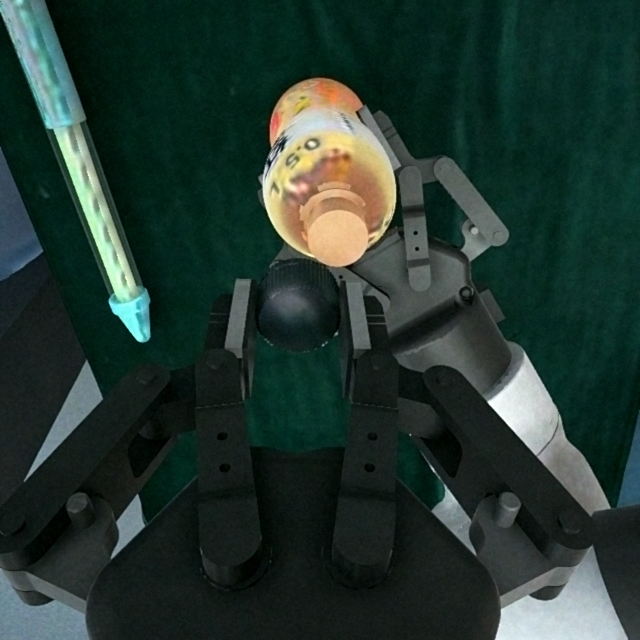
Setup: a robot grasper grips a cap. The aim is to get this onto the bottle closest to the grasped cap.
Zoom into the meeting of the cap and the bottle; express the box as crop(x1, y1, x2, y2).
crop(100, 130, 360, 390)
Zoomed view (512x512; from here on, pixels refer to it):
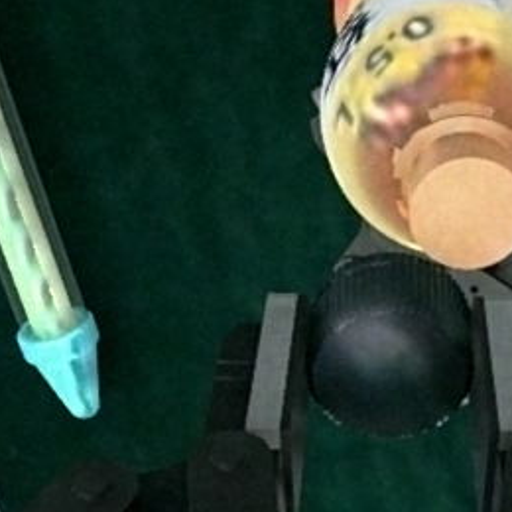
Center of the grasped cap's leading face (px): (389, 323)
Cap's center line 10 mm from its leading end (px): (389, 353)
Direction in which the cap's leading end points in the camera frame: [-0.03, -0.58, 0.82]
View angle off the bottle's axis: 24°
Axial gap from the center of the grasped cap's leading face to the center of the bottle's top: 33.3 mm
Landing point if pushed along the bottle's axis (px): (388, 244)
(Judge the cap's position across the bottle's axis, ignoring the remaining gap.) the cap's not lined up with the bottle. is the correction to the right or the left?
to the right
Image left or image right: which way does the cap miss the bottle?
Image left
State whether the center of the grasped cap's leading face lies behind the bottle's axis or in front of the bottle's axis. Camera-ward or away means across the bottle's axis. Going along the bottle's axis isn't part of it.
Behind
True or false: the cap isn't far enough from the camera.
False
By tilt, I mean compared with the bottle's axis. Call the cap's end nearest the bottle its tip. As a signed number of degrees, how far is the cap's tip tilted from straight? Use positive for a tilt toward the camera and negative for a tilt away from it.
+3°
